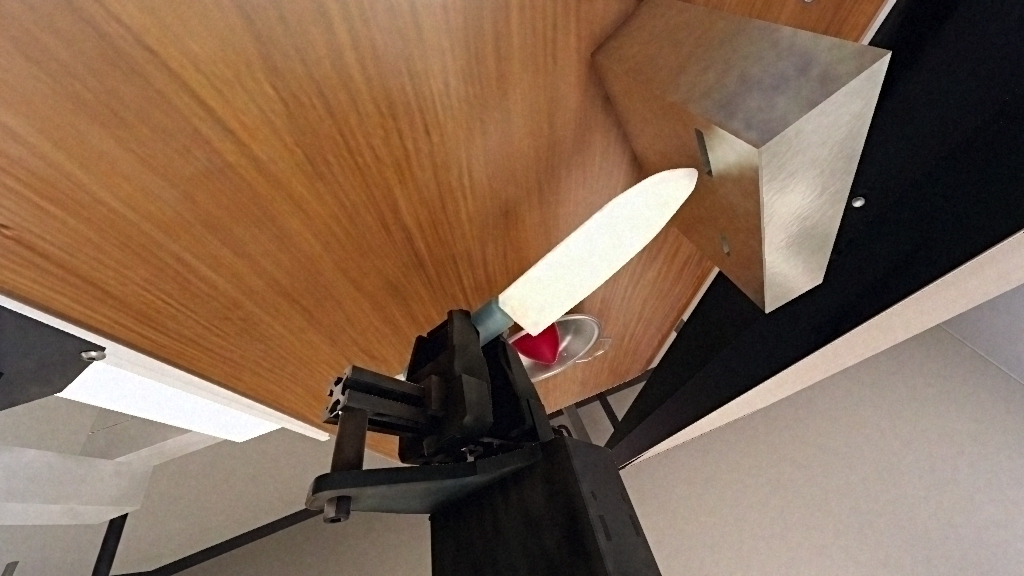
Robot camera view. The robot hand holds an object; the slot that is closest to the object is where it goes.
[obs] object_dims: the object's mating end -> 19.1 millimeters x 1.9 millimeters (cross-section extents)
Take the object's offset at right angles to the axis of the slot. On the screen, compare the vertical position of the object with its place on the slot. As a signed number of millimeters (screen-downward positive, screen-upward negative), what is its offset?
+3 mm

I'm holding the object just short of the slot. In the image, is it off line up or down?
down

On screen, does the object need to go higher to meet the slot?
Yes

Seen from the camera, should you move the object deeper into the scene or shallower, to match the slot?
Shallower

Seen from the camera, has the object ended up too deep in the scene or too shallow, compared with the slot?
Too deep

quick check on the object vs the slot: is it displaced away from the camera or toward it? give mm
away from the camera, 8 mm
